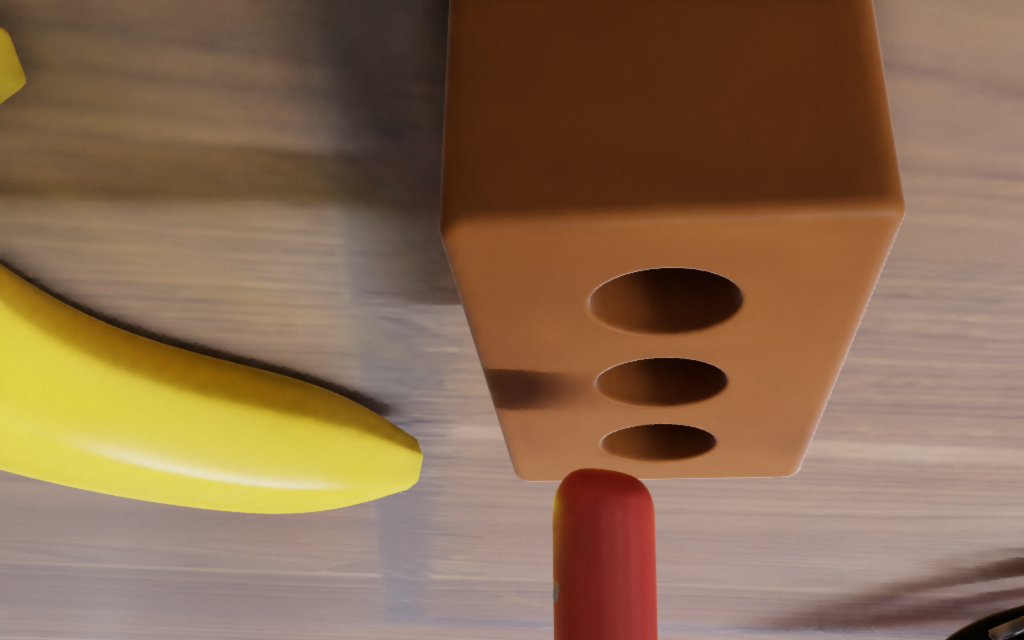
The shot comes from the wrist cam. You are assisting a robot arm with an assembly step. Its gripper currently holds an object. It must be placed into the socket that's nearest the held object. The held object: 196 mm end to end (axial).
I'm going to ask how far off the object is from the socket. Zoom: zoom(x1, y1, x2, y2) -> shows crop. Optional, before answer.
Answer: zoom(470, 240, 840, 610)
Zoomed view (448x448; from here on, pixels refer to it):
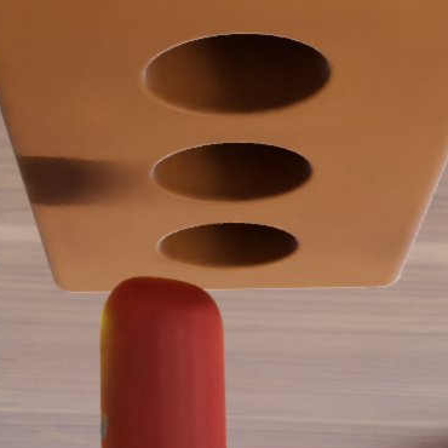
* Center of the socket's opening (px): (231, 174)
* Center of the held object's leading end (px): (160, 283)
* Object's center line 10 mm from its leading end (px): (155, 361)
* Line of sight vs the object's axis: 70.9 degrees
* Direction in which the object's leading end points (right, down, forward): [0.10, -0.89, 0.44]
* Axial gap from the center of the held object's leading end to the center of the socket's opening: 14 mm
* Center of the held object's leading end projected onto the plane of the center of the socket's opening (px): (158, 179)
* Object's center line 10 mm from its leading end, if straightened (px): (162, 362)
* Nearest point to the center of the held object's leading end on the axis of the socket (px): (236, 278)
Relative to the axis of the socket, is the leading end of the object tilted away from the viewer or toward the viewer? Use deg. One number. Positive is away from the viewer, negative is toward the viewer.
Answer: 1.1
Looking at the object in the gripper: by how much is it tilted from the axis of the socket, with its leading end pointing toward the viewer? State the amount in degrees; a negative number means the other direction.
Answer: -1.1
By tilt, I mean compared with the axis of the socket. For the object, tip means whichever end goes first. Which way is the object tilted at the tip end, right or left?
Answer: Right
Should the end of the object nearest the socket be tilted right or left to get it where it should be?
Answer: left
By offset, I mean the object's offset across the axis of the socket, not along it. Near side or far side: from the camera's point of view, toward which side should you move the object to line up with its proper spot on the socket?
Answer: Near side
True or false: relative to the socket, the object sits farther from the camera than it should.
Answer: True
